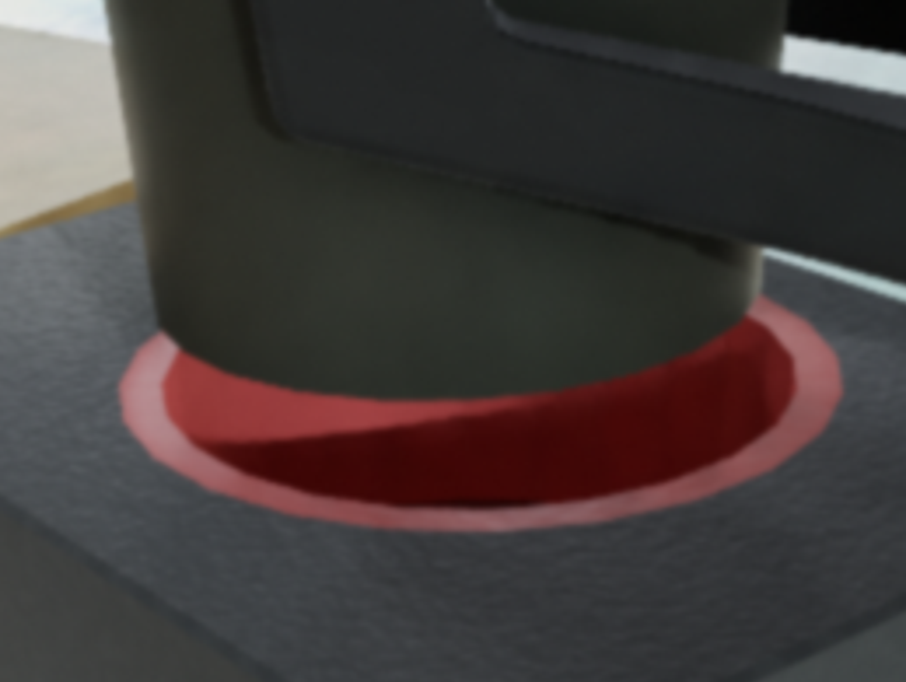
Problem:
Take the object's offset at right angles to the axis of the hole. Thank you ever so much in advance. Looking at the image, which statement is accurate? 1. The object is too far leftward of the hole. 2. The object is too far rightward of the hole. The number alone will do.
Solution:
1
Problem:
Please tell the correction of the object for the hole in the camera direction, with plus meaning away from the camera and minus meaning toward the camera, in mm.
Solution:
+3.8 mm
